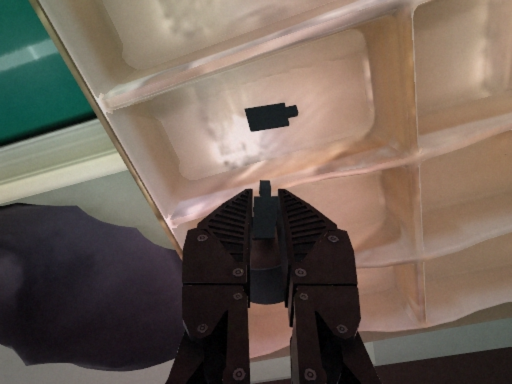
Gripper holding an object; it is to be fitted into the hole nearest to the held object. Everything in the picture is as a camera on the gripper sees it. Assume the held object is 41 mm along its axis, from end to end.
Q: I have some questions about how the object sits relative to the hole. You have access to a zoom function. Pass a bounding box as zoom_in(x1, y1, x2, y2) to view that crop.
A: zoom_in(220, 150, 320, 250)
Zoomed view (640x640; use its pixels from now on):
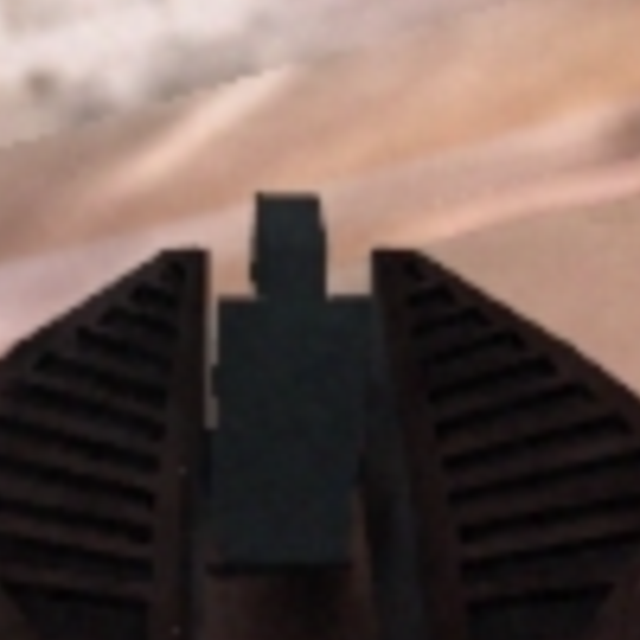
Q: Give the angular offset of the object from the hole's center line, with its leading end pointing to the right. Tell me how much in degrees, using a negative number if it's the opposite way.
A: -10
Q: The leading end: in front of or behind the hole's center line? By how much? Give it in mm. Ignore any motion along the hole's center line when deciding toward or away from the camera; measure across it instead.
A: behind, 0.2 mm
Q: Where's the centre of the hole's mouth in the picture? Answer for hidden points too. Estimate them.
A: (279, 567)
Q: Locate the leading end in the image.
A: (279, 564)
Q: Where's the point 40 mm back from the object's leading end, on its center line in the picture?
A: (295, 214)
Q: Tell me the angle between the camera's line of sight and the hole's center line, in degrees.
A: 51°
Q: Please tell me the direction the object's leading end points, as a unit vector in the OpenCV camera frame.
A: [-0.02, 0.85, 0.52]
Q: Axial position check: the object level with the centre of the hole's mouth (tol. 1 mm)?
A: yes
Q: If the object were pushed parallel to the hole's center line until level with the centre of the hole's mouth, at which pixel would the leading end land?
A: (280, 566)
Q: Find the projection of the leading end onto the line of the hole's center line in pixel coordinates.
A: (278, 565)
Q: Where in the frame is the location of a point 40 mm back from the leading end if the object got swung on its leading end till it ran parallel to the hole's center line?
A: (218, 215)
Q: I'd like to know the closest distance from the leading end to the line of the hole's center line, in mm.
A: 0.2 mm
